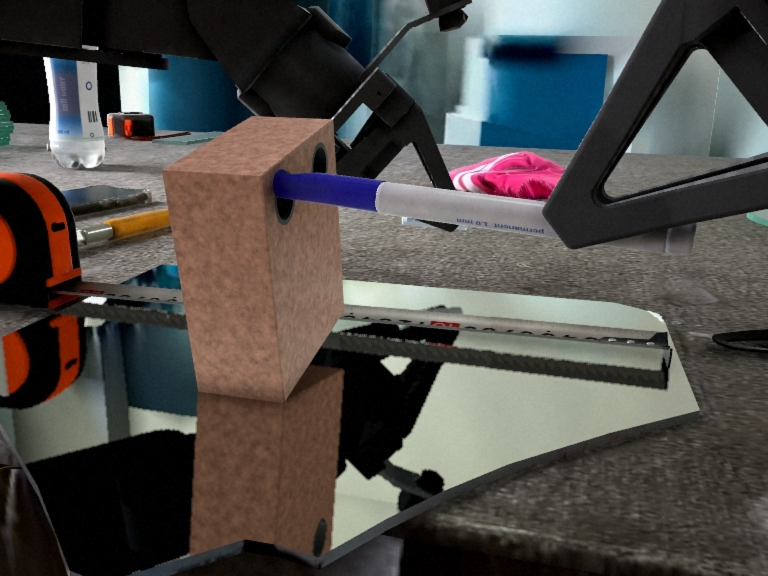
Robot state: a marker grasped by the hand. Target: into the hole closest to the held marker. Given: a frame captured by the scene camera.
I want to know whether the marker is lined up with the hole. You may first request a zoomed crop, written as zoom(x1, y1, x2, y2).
zoom(230, 100, 390, 260)
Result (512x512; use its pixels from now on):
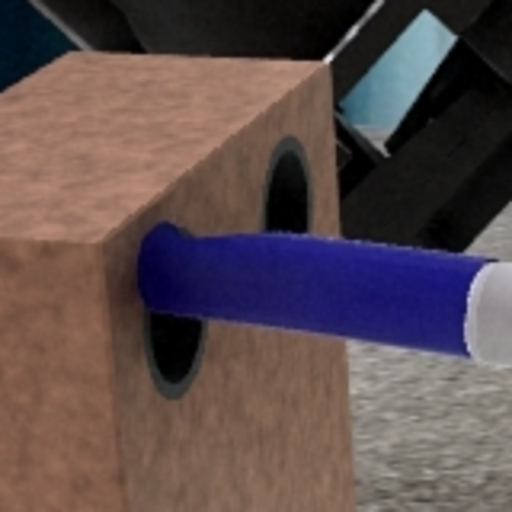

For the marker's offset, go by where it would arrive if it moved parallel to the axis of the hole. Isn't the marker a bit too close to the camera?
Yes

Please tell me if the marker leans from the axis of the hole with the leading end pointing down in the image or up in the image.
up

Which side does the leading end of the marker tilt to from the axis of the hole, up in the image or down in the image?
up

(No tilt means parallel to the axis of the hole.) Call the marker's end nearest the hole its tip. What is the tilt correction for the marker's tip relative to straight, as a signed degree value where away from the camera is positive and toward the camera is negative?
-8°

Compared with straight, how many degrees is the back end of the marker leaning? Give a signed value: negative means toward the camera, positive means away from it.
-8°
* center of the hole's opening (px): [177, 314]
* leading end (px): [161, 265]
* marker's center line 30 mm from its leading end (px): [413, 298]
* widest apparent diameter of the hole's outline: 140 px
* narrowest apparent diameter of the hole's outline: 53 px
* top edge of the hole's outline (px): [180, 243]
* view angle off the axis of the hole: 68 deg
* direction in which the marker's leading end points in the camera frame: [-0.91, -0.16, 0.37]

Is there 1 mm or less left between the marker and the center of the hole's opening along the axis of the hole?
yes
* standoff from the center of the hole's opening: 1 mm
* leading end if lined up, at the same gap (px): [185, 315]
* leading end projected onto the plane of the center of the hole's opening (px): [153, 264]
